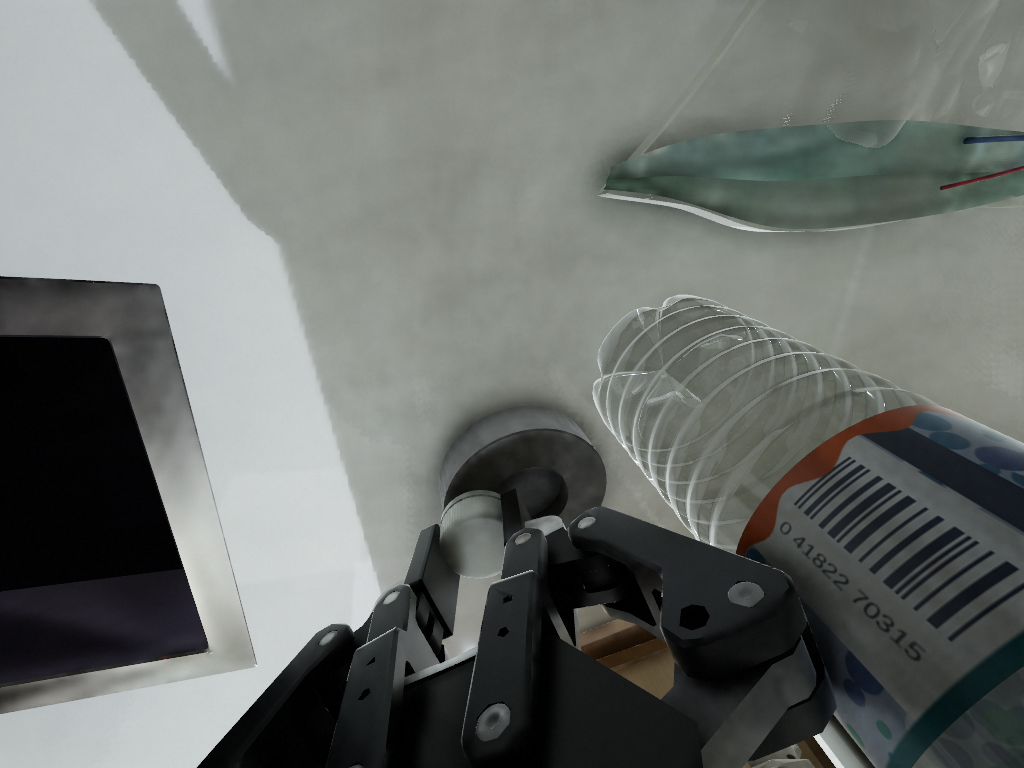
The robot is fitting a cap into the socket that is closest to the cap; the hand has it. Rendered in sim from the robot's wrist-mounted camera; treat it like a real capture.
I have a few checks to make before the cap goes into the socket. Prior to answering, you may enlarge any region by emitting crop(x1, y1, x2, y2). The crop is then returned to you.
crop(320, 340, 680, 700)
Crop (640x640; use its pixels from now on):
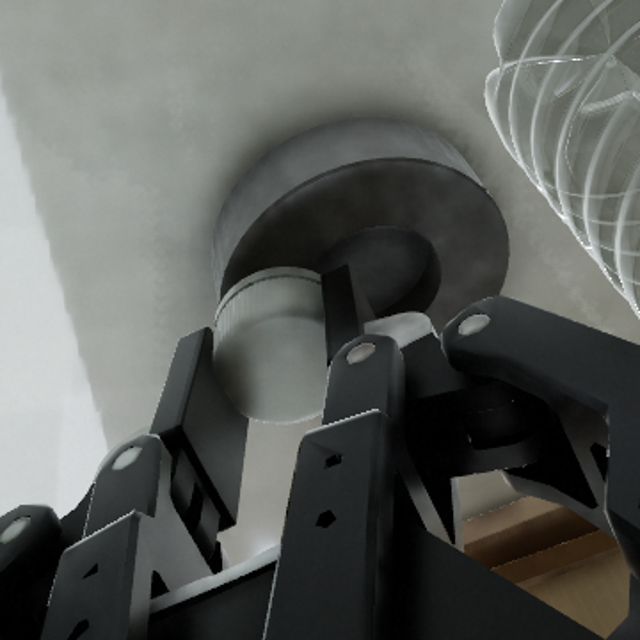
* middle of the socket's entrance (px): [371, 287]
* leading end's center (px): [283, 324]
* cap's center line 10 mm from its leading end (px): [284, 354]
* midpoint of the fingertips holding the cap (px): [284, 337]
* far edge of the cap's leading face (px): [301, 377]
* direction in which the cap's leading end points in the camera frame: [-0.10, -0.34, 0.94]
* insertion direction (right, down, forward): [-0.24, -0.44, 0.87]
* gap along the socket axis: 6 mm
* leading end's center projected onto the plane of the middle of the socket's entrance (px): [279, 307]
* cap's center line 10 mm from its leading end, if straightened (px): [292, 358]
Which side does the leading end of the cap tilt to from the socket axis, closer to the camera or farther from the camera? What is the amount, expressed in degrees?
9° farther
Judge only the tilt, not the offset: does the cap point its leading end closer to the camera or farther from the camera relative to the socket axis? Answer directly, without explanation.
farther
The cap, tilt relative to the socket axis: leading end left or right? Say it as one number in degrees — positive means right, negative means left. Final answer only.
7
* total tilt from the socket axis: 11°
